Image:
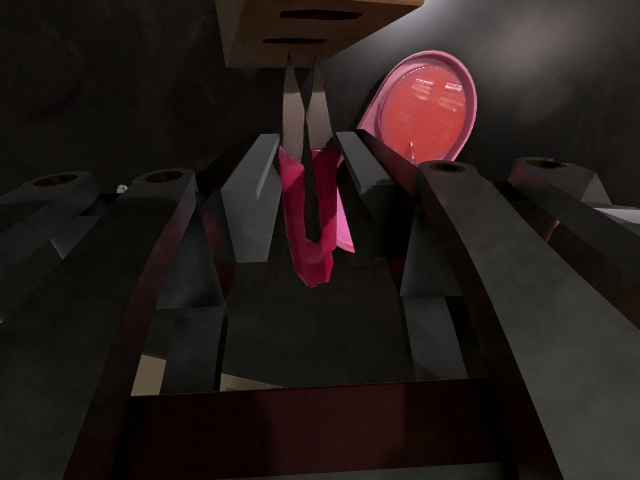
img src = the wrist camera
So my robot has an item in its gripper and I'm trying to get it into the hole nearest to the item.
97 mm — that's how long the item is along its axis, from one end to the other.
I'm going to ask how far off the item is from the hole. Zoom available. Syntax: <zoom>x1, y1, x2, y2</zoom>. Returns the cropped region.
<zoom>180, 0, 430, 250</zoom>
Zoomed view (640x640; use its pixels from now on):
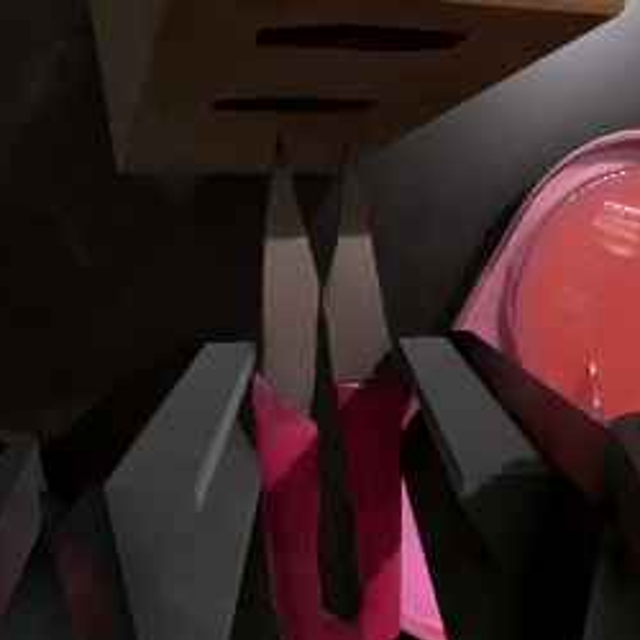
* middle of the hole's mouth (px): (296, 104)
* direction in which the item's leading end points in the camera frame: [-0.05, -0.92, -0.40]
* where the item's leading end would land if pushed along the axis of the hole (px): (309, 108)
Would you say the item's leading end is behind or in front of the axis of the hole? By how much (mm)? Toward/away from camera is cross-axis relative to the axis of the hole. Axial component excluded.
2 mm behind
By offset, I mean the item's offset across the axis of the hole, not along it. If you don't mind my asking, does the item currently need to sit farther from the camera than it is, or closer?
closer
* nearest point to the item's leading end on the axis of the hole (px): (298, 131)
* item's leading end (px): (311, 134)
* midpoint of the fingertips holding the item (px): (328, 402)
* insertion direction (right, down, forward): [-0.06, -0.91, -0.41]
